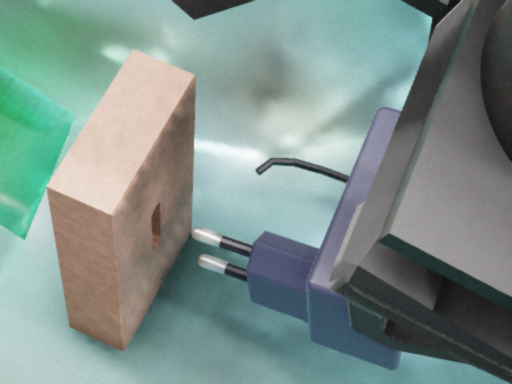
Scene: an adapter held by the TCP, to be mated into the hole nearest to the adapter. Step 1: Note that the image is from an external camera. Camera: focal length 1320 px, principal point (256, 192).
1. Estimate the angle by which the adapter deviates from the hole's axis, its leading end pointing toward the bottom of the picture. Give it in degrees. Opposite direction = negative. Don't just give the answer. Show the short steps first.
Leading end at (195, 245)
30 mm back along its center line: (292, 278)
If it were straight, that would be at (290, 287)
The difference has a component of 8.3 px toward the top of the picture
At about 3.55 px/mm, that's 8.3 / 3.55 = 2.3 mm
Its tail end leans asin(2.3 / 30) = 4° that way, so its leading end points toward the bottom of the picture
So: 4
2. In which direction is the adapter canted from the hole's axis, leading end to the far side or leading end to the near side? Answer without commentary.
Far side
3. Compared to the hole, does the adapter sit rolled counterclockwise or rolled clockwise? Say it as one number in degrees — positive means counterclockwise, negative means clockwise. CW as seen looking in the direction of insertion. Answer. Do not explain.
5
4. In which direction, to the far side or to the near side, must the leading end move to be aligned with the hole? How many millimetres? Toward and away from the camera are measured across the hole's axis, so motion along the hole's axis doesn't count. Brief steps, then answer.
Leading end at (195, 245), hole at (156, 227)
Gap along the axis ≈ 11.5 mm
Pushed straight in, it lands at (159, 229)
Its miss has a component of 3.5 px to the far side
Scale that way ≈ 0.76 px/mm
Offset = 3.5 / 0.76 = 4.6 mm
So: Near side, 4.6 mm
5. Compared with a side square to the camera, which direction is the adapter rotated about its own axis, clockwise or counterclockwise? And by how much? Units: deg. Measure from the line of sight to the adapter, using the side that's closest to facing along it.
Clockwise, 21 degrees
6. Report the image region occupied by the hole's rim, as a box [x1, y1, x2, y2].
[151, 202, 160, 251]
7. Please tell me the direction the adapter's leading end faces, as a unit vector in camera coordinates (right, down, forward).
[-0.93, -0.31, 0.21]
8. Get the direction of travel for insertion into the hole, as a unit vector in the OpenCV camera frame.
[-0.91, -0.39, 0.16]
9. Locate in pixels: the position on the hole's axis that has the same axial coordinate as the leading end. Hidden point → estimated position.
(192, 243)
